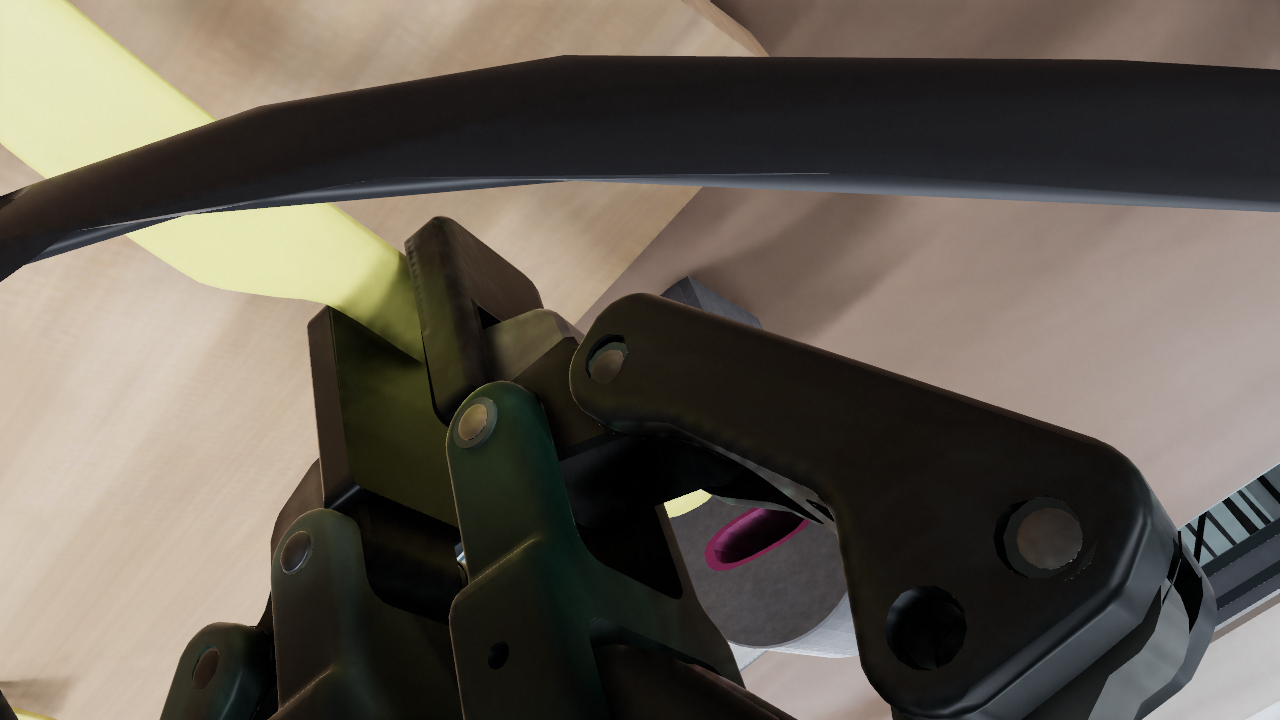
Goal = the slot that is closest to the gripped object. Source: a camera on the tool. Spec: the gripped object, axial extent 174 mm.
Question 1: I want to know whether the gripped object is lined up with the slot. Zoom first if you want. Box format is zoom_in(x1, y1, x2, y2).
zoom_in(630, 420, 860, 650)
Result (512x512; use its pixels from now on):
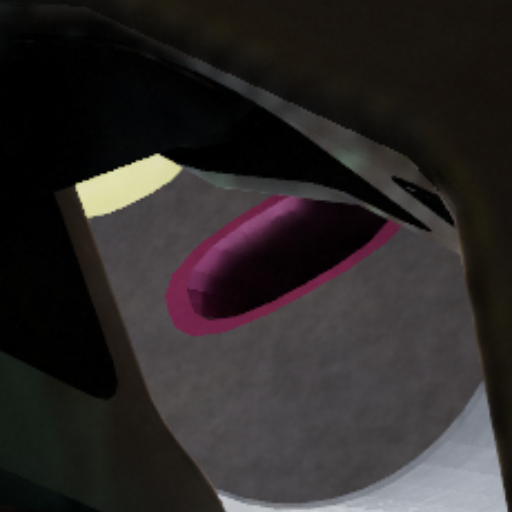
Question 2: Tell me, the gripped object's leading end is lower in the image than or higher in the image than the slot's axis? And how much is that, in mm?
Higher, 1.3 mm
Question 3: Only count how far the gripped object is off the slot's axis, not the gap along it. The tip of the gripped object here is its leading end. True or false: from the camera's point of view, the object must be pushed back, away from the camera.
False
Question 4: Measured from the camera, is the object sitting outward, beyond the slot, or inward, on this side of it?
Outward
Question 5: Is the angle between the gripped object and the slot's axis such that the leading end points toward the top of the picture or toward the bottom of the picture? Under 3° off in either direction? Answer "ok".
Down
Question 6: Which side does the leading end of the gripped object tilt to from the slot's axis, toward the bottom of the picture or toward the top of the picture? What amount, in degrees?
Down, 11°
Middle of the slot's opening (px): (289, 244)
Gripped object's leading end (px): (141, 187)
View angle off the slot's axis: 32°
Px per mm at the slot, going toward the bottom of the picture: 10.0
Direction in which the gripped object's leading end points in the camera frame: [0.55, 0.46, 0.70]
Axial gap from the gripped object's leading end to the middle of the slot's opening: 22.2 mm
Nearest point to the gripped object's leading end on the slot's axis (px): (165, 208)
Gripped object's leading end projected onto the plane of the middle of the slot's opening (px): (265, 224)
